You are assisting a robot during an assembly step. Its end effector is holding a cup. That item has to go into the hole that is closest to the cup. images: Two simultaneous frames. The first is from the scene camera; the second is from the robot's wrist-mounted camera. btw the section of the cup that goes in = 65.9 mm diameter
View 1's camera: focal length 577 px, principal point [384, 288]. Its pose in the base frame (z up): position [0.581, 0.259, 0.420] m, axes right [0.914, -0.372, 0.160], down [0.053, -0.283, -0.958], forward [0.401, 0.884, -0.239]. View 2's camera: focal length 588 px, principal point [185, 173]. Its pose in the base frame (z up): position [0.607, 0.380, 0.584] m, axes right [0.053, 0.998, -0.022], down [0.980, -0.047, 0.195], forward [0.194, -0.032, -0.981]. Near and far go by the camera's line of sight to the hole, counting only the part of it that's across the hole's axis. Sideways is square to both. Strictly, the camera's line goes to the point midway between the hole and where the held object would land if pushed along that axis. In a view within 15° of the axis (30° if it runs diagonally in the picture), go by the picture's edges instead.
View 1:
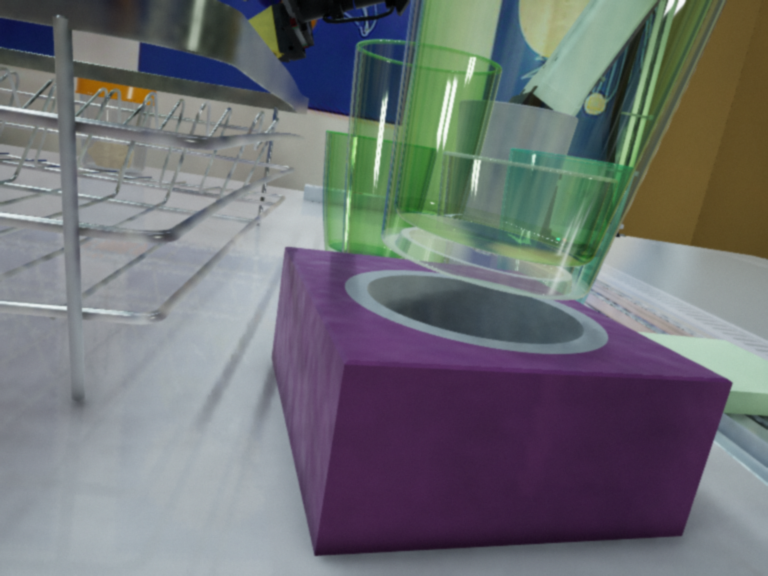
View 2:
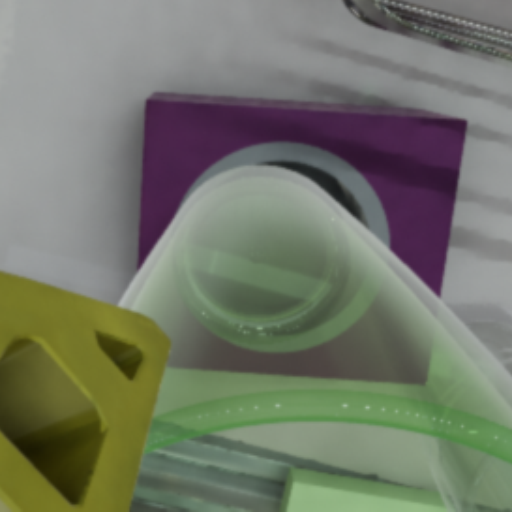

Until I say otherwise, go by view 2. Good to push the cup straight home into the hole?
No. Swing the cup's back end 4° to the right and 2° nearer to the camera, pivoting on its leading end. Shift the cup 6.7 mm to the right and 8.2 mm further from the camera. Then guide it straight in.
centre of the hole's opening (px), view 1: [473, 304]
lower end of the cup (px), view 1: [481, 263]
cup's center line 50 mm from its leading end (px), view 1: [534, 84]
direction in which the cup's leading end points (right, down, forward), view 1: [-0.23, 0.94, 0.27]
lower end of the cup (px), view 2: [258, 249]
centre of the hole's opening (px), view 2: [279, 251]
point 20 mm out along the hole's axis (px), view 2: [287, 270]
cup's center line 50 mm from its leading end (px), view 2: [266, 323]
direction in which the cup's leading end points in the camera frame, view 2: [0.08, -0.25, 0.96]
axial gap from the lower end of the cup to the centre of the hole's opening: 14.8 mm
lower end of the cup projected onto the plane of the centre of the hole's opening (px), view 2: [254, 236]
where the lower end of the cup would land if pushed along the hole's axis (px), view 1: [471, 312]
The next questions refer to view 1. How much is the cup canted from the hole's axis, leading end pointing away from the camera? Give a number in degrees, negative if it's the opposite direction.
1
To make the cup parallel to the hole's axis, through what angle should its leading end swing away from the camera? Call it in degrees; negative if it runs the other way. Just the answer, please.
-1
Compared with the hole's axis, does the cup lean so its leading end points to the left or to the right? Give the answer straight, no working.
left
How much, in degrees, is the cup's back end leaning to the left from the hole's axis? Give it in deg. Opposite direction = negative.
-5
